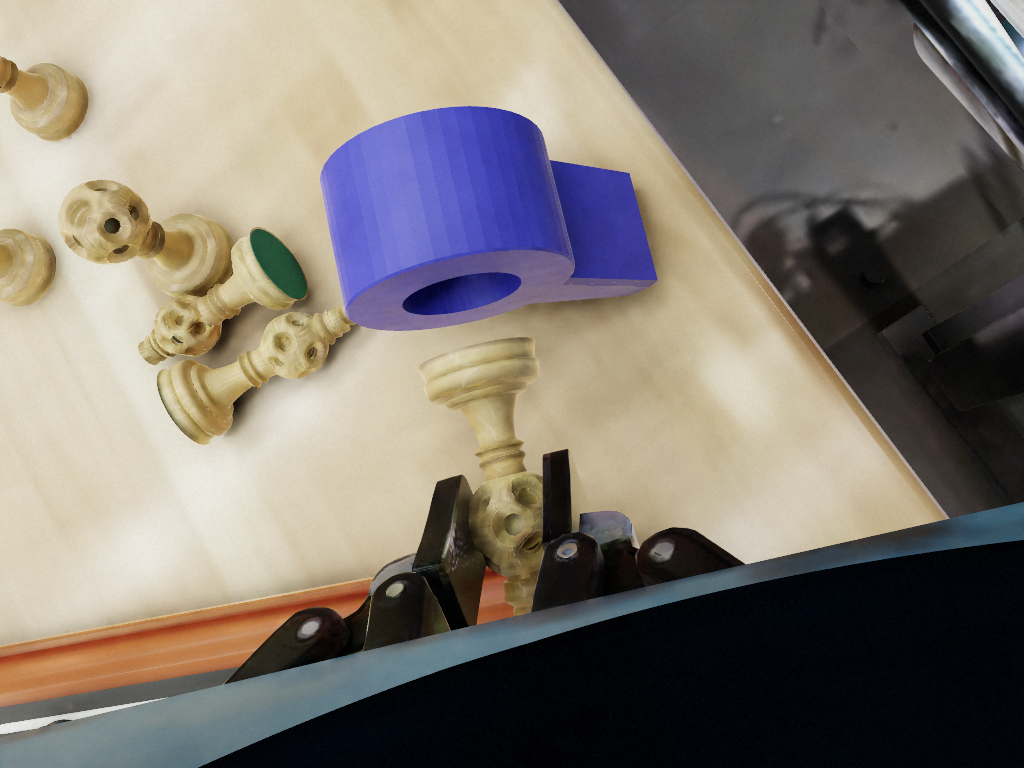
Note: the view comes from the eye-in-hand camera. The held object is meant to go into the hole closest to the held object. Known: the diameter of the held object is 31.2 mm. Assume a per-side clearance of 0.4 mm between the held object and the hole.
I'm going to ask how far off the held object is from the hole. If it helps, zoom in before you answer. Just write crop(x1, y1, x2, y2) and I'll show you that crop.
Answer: crop(180, 180, 640, 640)
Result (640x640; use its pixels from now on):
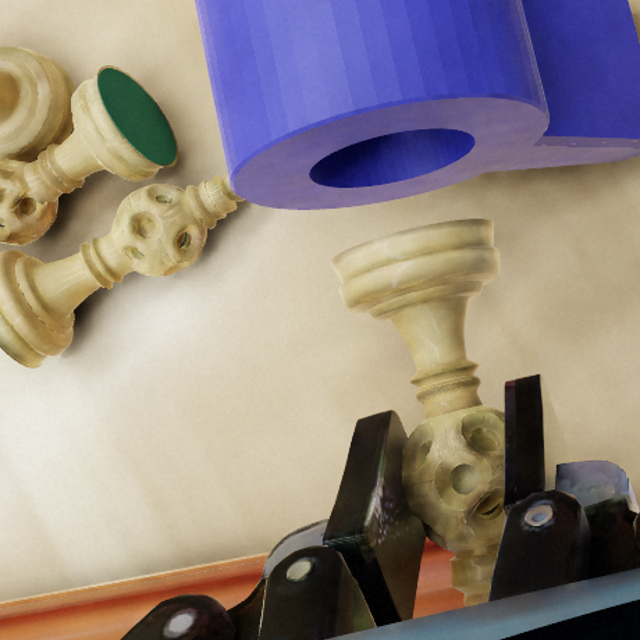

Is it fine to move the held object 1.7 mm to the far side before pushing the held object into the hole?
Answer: Yes. It's already straight, so go ahead.
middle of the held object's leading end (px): (412, 244)
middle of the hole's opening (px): (392, 159)
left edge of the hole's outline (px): (309, 177)
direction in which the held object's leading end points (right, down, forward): [-0.24, -0.96, 0.13]
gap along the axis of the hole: 17.2 mm
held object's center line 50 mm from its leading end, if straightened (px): (472, 512)
